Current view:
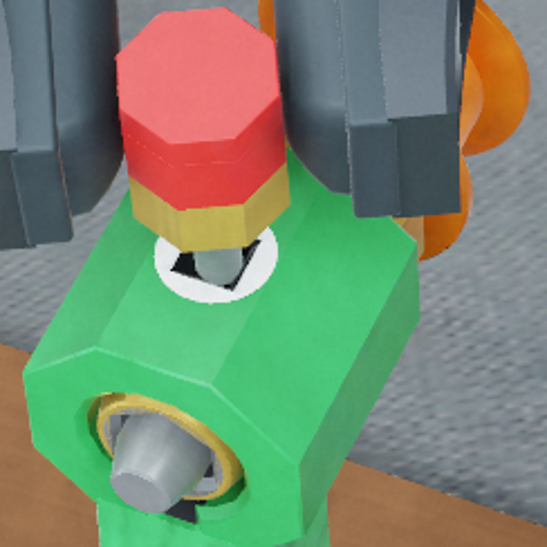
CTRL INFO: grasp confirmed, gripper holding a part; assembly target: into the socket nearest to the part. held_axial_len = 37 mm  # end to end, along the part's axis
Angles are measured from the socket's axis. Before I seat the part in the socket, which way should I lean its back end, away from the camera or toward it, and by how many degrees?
Away from the camera, by 5.0 degrees.

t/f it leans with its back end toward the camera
true

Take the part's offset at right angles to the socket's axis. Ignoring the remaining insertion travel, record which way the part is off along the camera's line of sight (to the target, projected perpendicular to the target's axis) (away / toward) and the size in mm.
Toward, 3.0 mm

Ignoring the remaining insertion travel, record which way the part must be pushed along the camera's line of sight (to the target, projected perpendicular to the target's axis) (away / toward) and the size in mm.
Away, 3.0 mm
